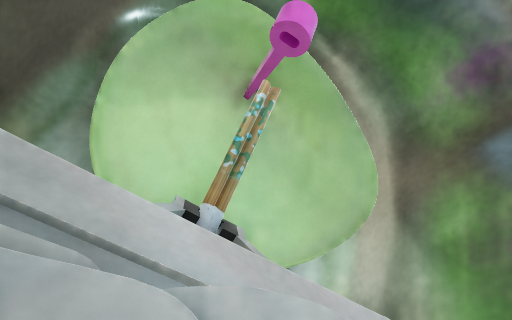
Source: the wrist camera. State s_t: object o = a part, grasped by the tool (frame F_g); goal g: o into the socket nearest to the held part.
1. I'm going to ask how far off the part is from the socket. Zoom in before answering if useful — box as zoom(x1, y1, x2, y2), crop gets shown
zoom(200, 0, 340, 140)
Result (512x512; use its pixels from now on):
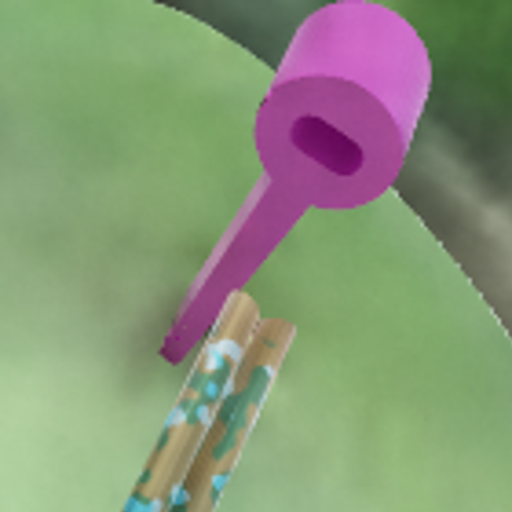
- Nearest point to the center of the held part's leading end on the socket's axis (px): (280, 256)
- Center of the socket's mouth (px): (326, 145)
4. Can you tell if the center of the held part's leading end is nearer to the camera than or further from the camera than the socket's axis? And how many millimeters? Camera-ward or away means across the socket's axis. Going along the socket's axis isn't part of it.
13.2 mm further
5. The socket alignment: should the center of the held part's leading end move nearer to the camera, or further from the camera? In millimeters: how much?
13.2 mm nearer
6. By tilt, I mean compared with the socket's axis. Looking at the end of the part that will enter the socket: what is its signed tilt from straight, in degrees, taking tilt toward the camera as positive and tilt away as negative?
9.1°
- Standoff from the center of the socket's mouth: 31.5 mm
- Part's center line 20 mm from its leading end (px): (222, 398)
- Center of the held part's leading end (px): (263, 311)
